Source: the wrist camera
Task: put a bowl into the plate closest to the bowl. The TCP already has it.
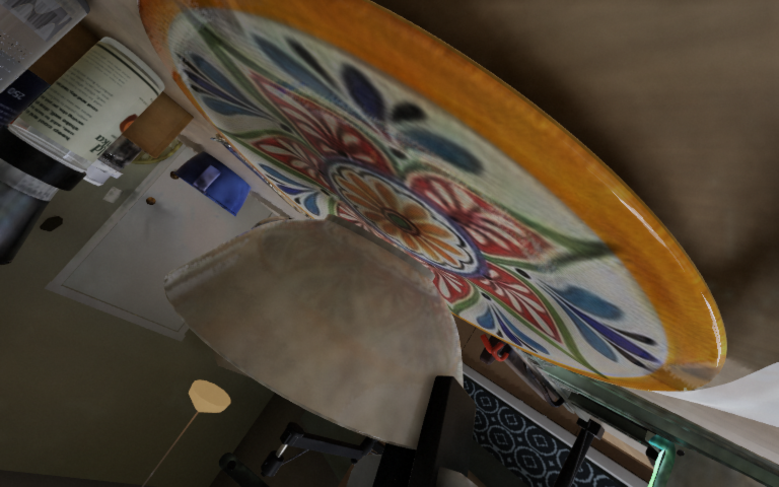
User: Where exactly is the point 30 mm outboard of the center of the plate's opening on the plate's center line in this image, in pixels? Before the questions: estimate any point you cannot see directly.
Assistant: [357, 283]
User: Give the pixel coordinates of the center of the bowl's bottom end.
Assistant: [380, 246]
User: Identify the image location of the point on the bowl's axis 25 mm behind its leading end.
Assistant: [355, 291]
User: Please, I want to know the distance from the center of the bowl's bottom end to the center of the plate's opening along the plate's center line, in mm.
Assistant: 9.3
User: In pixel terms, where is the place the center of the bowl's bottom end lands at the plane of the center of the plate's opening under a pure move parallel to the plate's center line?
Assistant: [391, 231]
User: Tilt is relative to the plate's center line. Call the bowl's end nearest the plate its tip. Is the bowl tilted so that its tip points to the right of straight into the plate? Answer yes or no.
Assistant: no
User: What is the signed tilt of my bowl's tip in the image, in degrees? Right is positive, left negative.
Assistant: -4.8°
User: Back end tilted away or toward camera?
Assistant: away
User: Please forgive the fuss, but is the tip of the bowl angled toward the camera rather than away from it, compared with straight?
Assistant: Yes
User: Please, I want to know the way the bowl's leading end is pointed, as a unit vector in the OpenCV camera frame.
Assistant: [0.50, -0.86, 0.12]
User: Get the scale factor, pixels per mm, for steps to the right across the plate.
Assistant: 1.8
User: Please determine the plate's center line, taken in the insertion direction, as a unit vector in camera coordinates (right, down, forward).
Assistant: [0.56, -0.81, 0.19]
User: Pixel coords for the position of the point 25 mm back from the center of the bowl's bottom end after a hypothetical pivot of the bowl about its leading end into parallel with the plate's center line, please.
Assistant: [351, 288]
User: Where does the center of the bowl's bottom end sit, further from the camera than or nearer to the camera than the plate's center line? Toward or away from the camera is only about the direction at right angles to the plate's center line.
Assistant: Nearer
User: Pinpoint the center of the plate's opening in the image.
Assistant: [389, 237]
